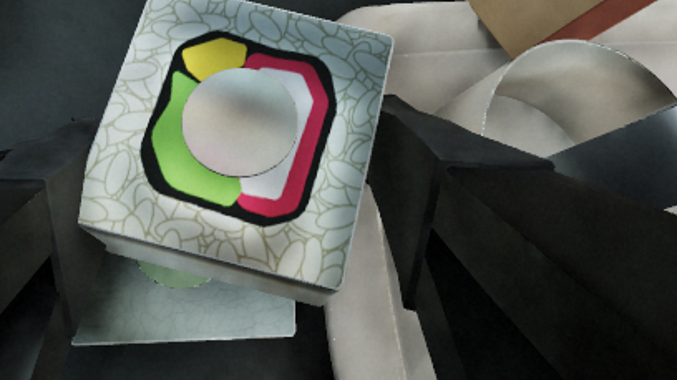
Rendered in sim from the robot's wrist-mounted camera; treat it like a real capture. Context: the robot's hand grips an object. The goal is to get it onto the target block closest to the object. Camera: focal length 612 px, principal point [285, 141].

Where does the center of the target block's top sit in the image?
[189, 230]
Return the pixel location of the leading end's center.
[244, 171]
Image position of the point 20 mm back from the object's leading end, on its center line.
[241, 130]
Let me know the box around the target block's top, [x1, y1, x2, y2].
[66, 123, 298, 347]
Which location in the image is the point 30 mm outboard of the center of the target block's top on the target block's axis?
[219, 195]
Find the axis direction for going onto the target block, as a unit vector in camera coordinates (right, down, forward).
[-0.27, 0.28, 0.92]
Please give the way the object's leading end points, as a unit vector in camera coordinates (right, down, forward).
[-0.04, 0.34, 0.94]
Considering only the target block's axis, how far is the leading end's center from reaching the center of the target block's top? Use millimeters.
Can't tell exactly when looking along the axis: roughly 1 to 13 mm. A look from the side would settle it.
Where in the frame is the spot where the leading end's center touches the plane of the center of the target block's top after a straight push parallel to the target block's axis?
[236, 180]
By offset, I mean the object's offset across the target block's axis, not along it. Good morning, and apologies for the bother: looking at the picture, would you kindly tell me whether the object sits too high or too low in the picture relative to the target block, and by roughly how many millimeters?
Too high, by 9.5 mm
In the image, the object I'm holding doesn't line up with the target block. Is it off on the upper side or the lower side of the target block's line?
upper
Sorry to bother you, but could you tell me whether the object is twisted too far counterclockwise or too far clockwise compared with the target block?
Clockwise
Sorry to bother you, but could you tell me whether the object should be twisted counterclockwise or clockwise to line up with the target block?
Counterclockwise
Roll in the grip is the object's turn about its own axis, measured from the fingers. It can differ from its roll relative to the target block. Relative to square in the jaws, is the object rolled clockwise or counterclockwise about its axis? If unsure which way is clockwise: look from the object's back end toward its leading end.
clockwise
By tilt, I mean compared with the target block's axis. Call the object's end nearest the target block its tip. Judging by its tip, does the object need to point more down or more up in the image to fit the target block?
up
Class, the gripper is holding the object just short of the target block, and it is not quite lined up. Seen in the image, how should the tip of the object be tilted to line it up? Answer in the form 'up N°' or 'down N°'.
up 3°
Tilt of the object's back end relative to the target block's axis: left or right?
left
